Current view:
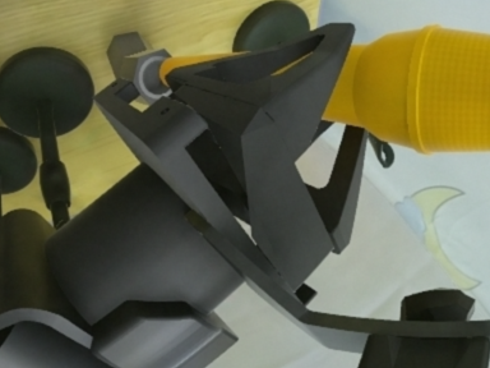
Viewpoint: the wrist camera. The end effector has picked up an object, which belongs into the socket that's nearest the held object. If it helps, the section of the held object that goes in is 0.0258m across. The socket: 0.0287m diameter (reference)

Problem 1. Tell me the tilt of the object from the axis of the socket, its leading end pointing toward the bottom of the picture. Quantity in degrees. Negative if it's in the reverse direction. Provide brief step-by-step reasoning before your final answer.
Leading end at (172, 72)
50 mm back along its center line: (205, 74)
If it were straight, that would be at (205, 74)
The difference has a component of 0.4 px toward the bottom of the picture
At about 1.47 px/mm, that's 0.4 / 1.47 = 0.3 mm
Its rear end leans asin(0.3 / 50) = 0° that way
So: 0

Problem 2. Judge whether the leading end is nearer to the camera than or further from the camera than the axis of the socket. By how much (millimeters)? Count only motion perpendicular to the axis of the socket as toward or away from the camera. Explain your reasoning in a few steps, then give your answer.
Leading end at (172, 72), socket at (158, 77)
Gap along the axis ≈ 11.0 mm
Pushed straight in, it lands at (166, 71)
Its miss has a component of 7.0 px further from the camera
Scale that way ≈ 1.09 px/mm
Offset = 7.0 / 1.09 = 6.4 mm
So: 6.4 mm further

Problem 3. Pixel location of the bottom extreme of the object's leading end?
(170, 86)

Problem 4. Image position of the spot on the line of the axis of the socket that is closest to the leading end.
(164, 78)
